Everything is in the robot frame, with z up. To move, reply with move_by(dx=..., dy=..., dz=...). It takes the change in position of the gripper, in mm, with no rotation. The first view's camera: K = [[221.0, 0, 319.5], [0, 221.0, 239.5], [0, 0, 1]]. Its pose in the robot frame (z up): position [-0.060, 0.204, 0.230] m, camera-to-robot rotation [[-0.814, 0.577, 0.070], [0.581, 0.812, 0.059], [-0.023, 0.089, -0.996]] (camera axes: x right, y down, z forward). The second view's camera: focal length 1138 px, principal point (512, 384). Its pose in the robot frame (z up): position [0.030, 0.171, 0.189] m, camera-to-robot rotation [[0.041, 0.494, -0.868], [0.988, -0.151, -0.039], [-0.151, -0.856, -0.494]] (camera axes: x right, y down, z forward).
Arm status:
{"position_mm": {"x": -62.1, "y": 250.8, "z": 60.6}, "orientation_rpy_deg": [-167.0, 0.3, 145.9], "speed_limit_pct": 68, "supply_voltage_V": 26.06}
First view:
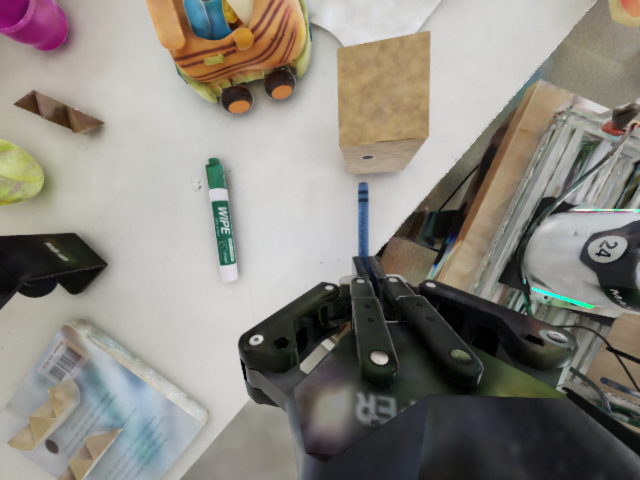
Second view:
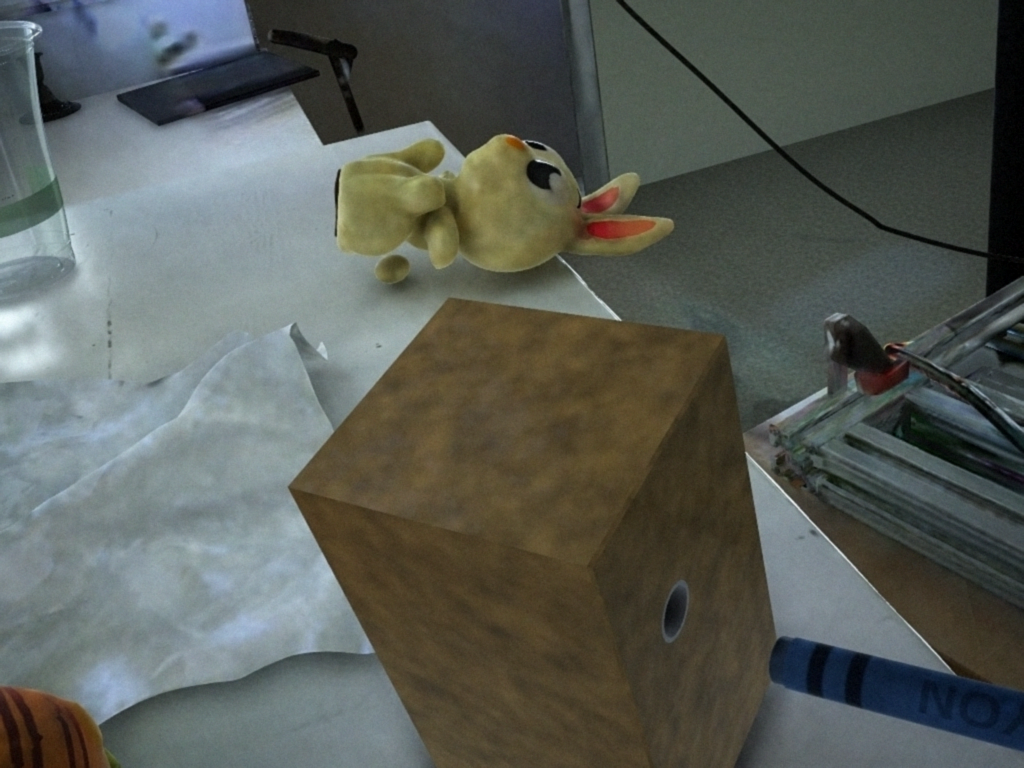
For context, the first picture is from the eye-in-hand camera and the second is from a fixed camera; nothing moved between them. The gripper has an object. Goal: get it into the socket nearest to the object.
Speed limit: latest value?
68%

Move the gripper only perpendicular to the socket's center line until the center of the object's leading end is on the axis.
move_by(dx=-2.8, dy=1.9, dz=0.7)
